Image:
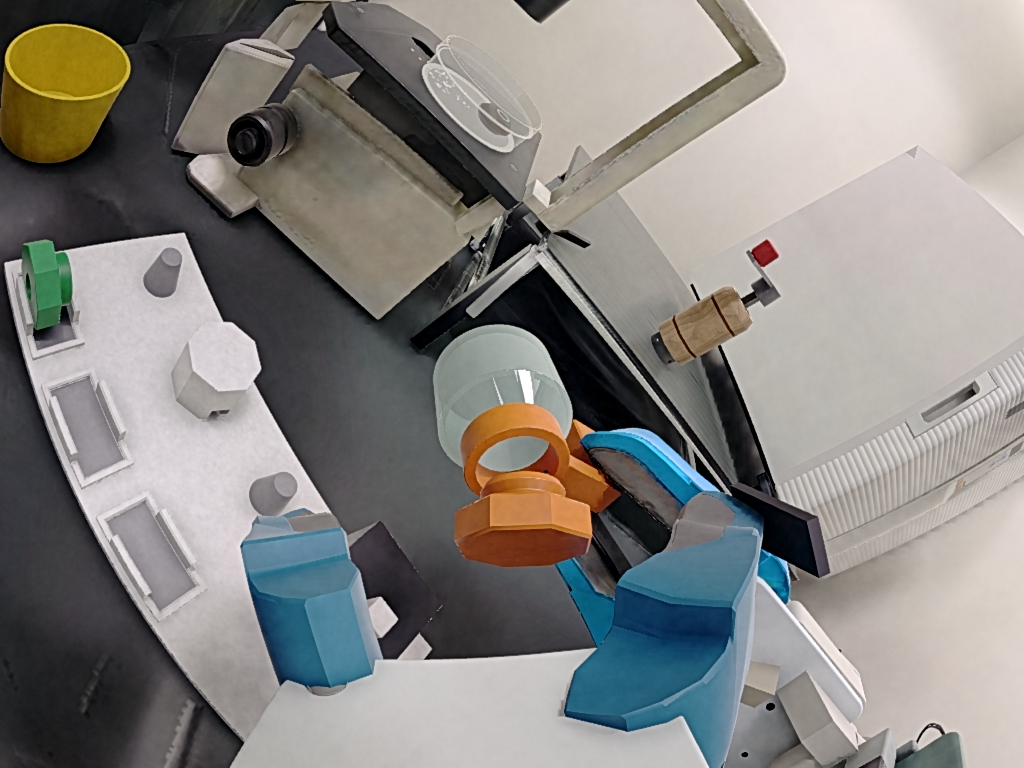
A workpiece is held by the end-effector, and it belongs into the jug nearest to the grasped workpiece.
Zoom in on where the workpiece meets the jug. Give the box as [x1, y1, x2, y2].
[450, 390, 650, 590]
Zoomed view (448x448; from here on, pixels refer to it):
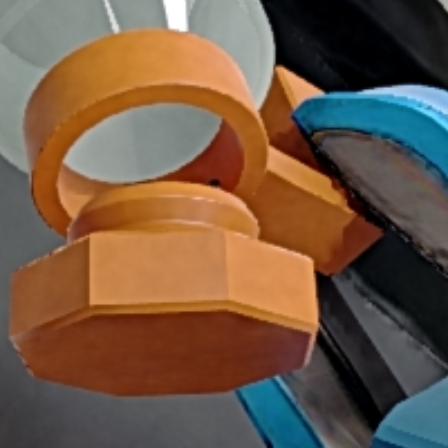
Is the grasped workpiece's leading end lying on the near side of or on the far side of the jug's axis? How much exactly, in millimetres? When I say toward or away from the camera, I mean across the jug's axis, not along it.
0.1 mm to the far side
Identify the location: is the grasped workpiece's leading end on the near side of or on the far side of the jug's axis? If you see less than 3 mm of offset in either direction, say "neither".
neither
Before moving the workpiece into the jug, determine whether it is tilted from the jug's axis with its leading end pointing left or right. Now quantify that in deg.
12° right
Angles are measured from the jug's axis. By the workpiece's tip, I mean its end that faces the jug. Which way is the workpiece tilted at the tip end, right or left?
Right
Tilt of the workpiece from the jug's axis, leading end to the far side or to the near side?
Near side
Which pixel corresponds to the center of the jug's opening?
(152,175)
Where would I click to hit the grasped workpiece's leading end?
(162,220)
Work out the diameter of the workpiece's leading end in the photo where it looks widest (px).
182
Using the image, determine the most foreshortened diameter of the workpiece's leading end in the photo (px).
76
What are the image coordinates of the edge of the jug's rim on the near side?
(133,107)
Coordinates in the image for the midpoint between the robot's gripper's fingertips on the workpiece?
(162,332)
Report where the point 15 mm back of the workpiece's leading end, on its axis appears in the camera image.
(165,309)
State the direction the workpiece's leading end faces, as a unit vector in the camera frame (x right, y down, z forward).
[-0.01, -0.80, 0.60]
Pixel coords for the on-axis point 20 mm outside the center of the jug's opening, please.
(177,267)
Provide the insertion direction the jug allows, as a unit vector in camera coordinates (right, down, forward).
[-0.18, -0.57, 0.80]
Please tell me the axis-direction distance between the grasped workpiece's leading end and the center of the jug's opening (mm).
10.1
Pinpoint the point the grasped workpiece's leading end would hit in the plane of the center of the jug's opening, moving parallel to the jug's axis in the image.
(150,176)
